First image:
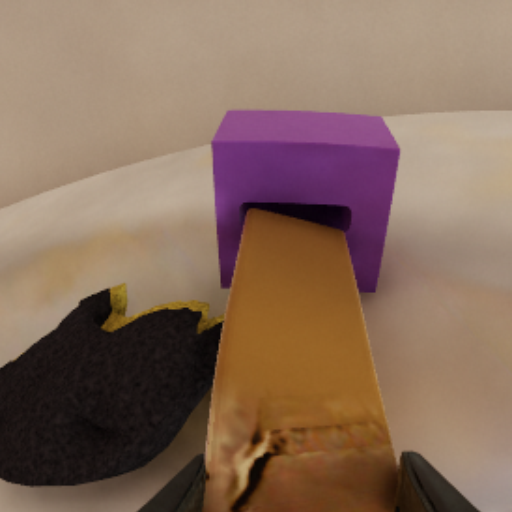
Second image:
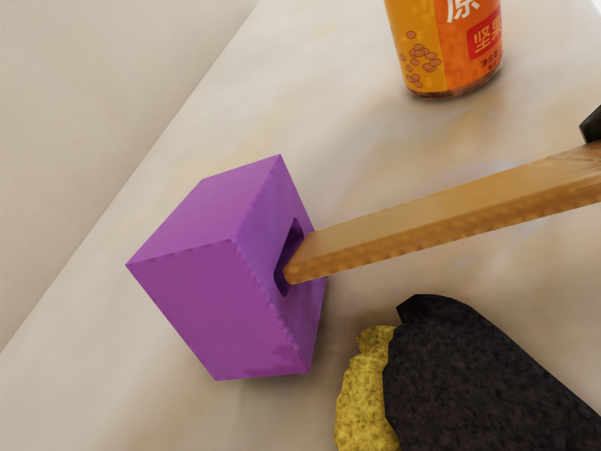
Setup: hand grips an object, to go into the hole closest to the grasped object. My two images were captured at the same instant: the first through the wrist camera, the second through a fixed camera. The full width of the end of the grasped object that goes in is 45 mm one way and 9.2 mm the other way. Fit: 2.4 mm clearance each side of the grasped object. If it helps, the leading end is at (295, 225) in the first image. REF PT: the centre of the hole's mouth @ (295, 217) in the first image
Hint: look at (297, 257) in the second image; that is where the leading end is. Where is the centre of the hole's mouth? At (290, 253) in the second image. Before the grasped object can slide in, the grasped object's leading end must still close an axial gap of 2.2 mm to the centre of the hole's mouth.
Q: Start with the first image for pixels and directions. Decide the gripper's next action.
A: Tilt the object's back end 4° away from the camera, pivoting on its leading end. Roll it 14° counterclockwise, as seen from its back end. Shift the object 2.9 mm towards the camera. Then guide it straight in.
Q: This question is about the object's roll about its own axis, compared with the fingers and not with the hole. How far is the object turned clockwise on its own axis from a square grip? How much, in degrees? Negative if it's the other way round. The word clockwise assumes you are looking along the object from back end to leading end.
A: 17
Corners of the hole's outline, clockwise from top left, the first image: (238, 202), (352, 205), (349, 233), (239, 229)
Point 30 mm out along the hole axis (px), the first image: (295, 253)
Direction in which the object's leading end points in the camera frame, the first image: [-0.04, -0.67, 0.74]
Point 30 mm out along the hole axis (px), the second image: (350, 240)
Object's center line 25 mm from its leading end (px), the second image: (345, 243)
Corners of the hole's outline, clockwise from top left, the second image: (295, 214), (305, 235), (285, 301), (271, 277)
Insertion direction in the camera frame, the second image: [-0.91, 0.22, 0.35]
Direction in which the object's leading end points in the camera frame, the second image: [-0.88, 0.29, 0.37]
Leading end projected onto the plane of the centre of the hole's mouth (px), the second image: (293, 258)
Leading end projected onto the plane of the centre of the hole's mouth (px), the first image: (295, 222)
